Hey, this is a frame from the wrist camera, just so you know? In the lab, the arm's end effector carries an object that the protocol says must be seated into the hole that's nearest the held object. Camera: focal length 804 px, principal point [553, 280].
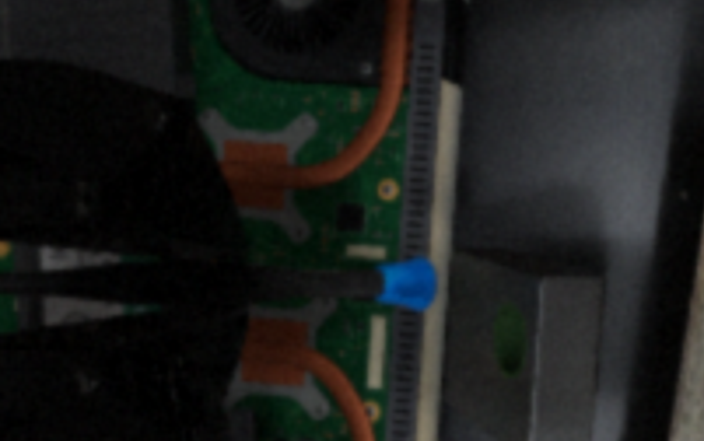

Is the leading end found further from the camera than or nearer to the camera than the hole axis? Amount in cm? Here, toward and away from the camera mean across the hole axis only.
Hard to tell from this view: probably between 0.10 cm nearer and 0.90 cm further. A closer look or another angle would help.
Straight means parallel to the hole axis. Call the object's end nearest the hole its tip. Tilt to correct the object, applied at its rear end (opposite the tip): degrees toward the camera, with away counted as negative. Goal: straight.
-5°
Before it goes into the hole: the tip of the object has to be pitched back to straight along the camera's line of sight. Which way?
Toward the lens
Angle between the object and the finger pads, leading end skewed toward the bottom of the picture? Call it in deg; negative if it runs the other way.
+1
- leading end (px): [426, 283]
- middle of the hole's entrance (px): [509, 340]
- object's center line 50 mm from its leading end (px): [233, 283]
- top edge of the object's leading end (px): [426, 257]
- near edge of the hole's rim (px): [524, 341]
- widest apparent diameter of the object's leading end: 53 px
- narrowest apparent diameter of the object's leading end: 24 px
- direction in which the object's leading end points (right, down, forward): [0.82, 0.00, 0.57]
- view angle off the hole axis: 64°
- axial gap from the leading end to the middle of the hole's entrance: 2.38 cm
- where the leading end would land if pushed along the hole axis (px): [505, 282]
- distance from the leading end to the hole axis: 1.66 cm
